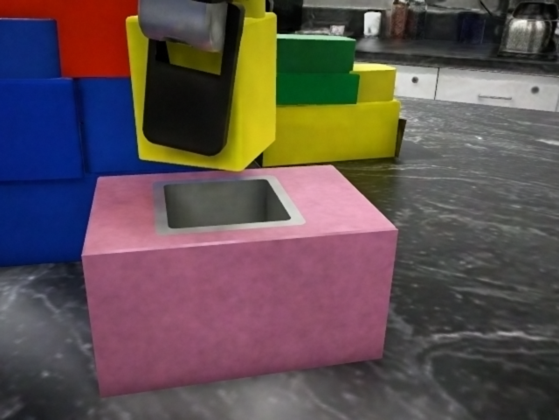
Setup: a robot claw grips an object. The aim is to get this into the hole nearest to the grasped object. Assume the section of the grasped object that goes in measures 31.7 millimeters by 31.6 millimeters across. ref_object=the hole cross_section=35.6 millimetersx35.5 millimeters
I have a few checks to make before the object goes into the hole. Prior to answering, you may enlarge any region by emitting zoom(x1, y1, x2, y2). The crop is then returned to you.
zoom(60, 0, 340, 280)
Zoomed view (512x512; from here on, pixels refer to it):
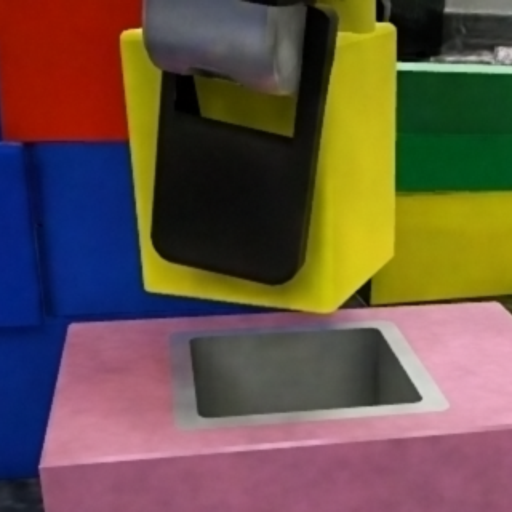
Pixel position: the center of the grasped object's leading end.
(275, 271)
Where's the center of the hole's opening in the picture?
(298, 367)
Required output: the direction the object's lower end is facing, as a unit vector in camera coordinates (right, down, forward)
[-0.01, 0.91, 0.42]
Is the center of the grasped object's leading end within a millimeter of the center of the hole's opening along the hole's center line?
No
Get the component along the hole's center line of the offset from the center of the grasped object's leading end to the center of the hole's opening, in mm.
17.0 mm
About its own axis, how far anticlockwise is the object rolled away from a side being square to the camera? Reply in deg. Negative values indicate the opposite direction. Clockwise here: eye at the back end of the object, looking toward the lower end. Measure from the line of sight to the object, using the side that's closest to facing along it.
-25
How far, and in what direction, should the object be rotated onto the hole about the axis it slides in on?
31 degrees counterclockwise
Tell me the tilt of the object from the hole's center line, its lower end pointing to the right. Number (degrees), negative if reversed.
1
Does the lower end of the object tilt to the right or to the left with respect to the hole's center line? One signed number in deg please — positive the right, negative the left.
1
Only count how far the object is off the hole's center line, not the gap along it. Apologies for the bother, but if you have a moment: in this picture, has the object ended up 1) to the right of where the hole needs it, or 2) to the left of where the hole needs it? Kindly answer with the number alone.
2
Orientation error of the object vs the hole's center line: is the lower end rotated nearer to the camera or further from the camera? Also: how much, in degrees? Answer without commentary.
Further, 1°
